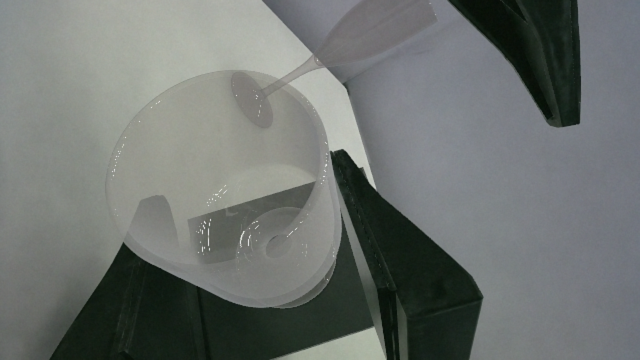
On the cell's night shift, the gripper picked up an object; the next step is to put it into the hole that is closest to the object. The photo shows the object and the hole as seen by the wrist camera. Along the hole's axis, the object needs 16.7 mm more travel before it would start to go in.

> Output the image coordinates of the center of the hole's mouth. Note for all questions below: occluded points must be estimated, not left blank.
(286, 257)
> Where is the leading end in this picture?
(286, 256)
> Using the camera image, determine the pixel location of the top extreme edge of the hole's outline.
(288, 211)
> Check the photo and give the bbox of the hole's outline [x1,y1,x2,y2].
[239, 211, 335, 307]
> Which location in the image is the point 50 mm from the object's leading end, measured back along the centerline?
(264, 227)
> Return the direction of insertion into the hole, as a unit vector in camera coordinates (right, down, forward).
[0.06, 0.39, 0.92]
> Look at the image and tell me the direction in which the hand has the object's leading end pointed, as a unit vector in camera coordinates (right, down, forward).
[0.11, 0.43, 0.90]
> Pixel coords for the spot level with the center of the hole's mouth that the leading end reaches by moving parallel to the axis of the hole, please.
(290, 262)
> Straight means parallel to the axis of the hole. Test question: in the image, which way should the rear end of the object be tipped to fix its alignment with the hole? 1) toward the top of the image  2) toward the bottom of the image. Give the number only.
2
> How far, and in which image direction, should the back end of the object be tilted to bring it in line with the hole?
3° to the right
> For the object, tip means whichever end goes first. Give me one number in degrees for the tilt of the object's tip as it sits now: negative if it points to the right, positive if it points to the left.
-3°
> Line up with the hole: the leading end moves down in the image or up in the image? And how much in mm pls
Up, 3.0 mm
